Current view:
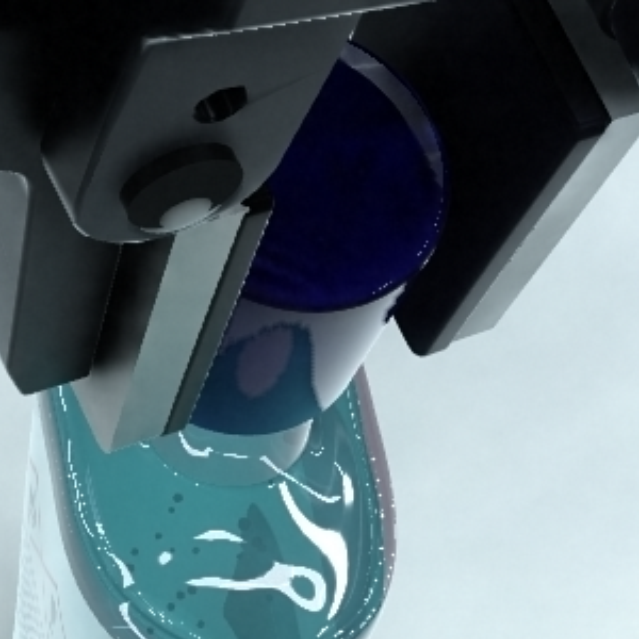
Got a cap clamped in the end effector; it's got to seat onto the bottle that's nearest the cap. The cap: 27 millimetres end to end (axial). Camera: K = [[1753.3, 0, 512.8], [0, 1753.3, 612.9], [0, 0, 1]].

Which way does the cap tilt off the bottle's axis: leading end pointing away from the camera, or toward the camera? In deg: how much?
11 deg away

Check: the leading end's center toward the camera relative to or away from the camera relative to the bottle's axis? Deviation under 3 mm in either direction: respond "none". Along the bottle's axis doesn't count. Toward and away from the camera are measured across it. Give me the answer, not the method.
none

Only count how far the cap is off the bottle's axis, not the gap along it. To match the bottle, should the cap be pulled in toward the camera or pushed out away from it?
Pulled in
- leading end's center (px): [236, 314]
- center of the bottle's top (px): [226, 415]
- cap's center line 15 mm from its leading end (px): [268, 235]
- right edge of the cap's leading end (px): [361, 351]
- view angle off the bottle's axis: 33 deg
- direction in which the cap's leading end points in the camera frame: [-0.31, 0.26, 0.92]

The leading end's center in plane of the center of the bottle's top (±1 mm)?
no
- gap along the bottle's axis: 12.4 mm
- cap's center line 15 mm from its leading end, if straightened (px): [263, 202]
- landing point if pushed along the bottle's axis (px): [217, 394]
